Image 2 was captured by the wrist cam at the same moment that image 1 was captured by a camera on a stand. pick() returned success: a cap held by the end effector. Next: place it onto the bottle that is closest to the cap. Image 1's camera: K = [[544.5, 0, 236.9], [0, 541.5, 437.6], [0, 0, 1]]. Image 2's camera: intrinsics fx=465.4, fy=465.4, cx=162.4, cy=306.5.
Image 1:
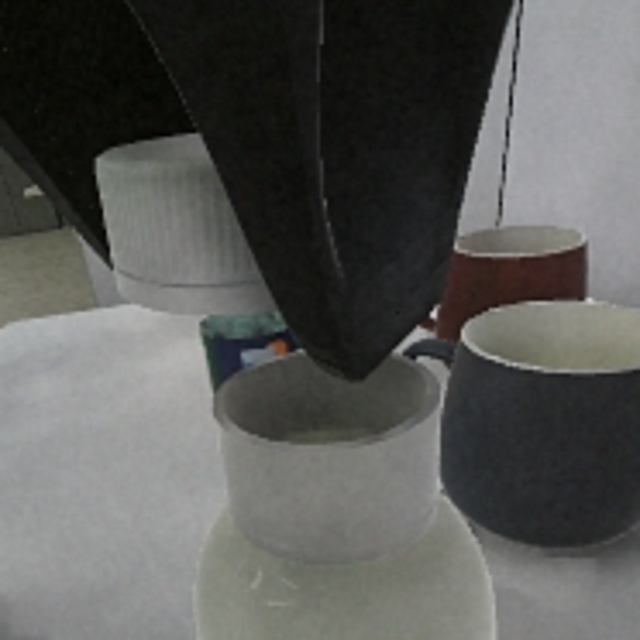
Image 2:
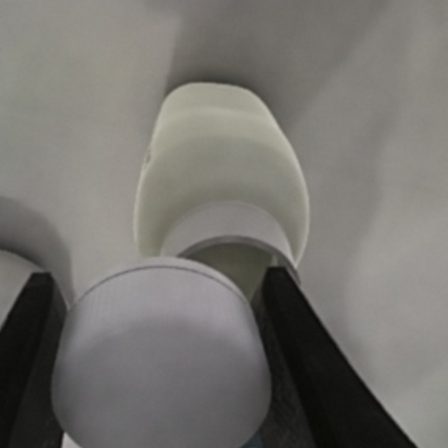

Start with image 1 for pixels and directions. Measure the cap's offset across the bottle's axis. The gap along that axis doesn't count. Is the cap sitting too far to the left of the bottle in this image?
Yes

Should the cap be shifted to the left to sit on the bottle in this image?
No

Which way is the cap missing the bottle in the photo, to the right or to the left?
It's missing it to the left.

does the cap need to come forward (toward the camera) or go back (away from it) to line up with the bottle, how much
forward, 11 mm

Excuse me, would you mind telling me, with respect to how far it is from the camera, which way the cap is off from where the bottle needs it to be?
Too far from the camera

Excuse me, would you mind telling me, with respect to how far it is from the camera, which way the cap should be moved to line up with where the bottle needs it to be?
Nearer the camera

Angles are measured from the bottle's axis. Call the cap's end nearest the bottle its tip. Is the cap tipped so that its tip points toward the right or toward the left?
Its tip points toward the left.

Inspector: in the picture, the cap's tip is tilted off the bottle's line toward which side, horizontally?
Left

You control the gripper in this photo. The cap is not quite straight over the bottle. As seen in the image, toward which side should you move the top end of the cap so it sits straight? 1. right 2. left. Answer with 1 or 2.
2

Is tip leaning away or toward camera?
away

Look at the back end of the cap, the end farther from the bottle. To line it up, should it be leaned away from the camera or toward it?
Away
